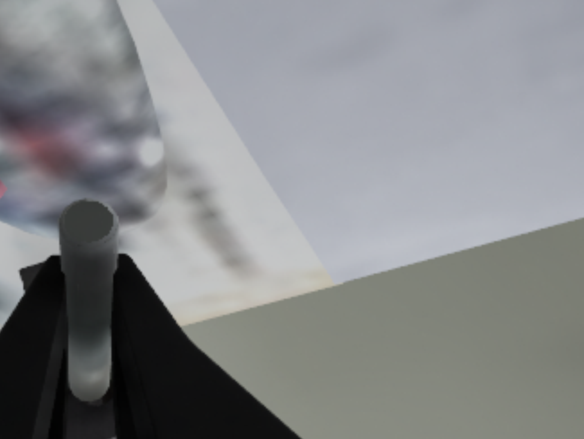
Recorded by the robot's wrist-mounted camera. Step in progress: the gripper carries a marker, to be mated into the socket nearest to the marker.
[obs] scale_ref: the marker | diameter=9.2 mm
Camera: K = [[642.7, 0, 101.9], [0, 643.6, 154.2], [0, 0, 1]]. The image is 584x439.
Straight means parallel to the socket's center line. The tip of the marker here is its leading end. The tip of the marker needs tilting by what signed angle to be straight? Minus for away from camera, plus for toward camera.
+1.5°
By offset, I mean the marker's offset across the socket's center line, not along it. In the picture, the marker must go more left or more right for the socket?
More right
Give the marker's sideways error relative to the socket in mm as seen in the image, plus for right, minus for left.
-2 mm
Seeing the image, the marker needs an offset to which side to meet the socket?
The right
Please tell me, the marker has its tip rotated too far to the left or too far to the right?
Too far to the left.
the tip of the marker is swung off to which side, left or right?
left
